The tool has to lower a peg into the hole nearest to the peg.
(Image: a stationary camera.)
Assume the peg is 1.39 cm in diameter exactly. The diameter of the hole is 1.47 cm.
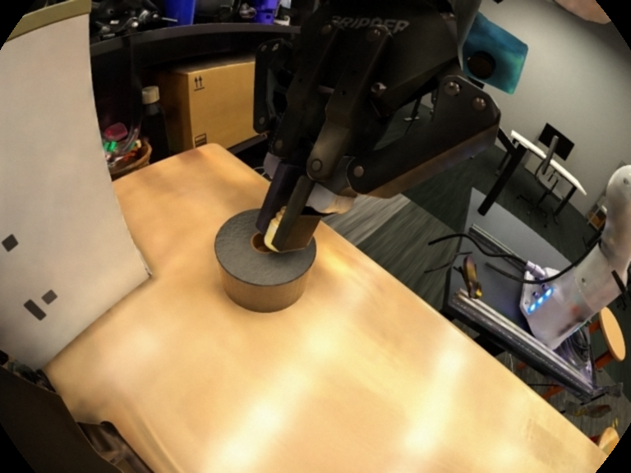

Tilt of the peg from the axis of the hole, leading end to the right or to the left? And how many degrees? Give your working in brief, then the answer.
Leading end at [276, 244]
10 mm back along its center line: [282, 228]
If it were straight, that would be at [277, 231]
The difference has a component of 4.9 px to the right
At about 2.01 px/mm, that's 4.9 / 2.01 = 2.4 mm
Its top leans asin(2.4 / 10) = 14° that way, so its leading end points to the left
Answer: 14 degrees left
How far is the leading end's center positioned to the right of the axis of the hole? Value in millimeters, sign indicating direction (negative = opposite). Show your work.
Leading end at [276, 244], hole at [265, 241]
Gap along the axis ≈ 4.9 mm
Pushed straight in, it lands at [275, 251]
Its miss has a component of 10.3 px to the right
Scale that way ≈ 1.84 px/mm
Offset = 10.3 / 1.84 = 5.6 mm
Answer: +5.6
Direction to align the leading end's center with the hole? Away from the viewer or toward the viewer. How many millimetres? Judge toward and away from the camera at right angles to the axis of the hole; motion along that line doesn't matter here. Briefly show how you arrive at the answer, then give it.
Leading end at [276, 244], hole at [265, 241]
Gap along the axis ≈ 4.9 mm
Pushed straight in, it lands at [275, 251]
Its miss has a component of 8.5 px toward the viewer
Scale that way ≈ 1.4 px/mm
Offset = 8.5 / 1.4 = 6.1 mm
Answer: 6.1 mm away
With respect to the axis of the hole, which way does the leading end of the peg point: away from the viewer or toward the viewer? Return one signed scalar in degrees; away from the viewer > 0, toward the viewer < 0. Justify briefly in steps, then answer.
Leading end at [276, 244]
10 mm back along its center line: [282, 228]
If it were straight, that would be at [277, 231]
The difference has a component of 4.4 px away from the viewer
At about 1.44 px/mm, that's 4.4 / 1.44 = 3.1 mm
Its top leans asin(3.1 / 10) = 18° that way, so its leading end points toward the viewer
Answer: -18
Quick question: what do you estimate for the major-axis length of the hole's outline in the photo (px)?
27
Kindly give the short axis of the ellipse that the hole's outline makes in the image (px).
20
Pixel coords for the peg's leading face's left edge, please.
[263, 241]
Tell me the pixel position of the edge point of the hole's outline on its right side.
[279, 242]
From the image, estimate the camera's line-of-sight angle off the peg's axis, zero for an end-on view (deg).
61
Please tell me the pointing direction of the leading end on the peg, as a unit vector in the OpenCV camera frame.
[-0.39, 0.82, 0.41]
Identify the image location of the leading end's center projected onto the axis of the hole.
[266, 235]
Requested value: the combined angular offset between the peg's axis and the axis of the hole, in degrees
23
